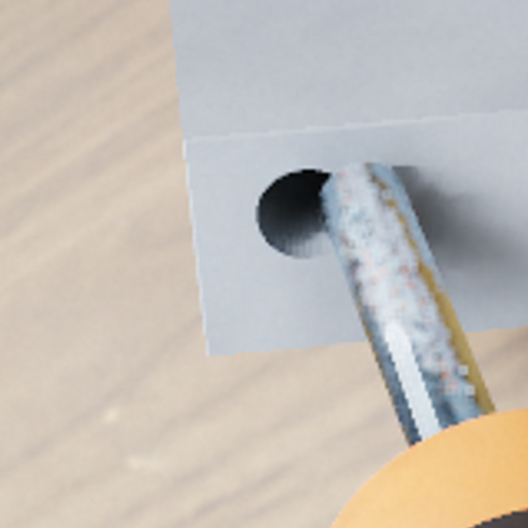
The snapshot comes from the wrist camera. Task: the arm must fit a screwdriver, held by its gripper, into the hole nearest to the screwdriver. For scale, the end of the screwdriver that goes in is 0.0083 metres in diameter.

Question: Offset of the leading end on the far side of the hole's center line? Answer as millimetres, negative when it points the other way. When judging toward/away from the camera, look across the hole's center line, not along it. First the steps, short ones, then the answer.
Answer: Leading end at (360, 196), hole at (306, 214)
Gap along the axis ≈ 1.8 mm
Pushed straight in, it lands at (358, 187)
Its miss has a component of 18.3 px closer to the camera
Scale that way ≈ 9.17 px/mm
Offset = 18.3 / 9.17 = 2.0 mm
=> -2.0
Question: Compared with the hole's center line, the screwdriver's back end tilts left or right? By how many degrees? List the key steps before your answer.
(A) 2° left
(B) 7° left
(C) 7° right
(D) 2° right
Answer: Leading end at (360, 196)
30 mm back along its center line: (440, 399)
If it were straight, that would be at (391, 365)
The difference has a component of 43.4 px right
At about 11.36 px/mm, that's 43.4 / 11.36 = 3.8 mm
Its back end leans asin(3.8 / 30) = 7° that way, so its leading end points left
=> C
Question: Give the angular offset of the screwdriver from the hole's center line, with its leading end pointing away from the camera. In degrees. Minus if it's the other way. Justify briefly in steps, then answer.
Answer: If it were straight, the screwdriver would be seen about 30° from end-on
It's seen about 39° from end-on
Its back end leans 39 - 30 = 9° farther from the camera, so its leading end points closer to the camera
=> -9
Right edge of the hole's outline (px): (356, 206)
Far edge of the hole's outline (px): (314, 257)
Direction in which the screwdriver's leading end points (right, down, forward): [-0.28, -0.71, 0.65]
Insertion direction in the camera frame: [-0.14, -0.62, 0.77]
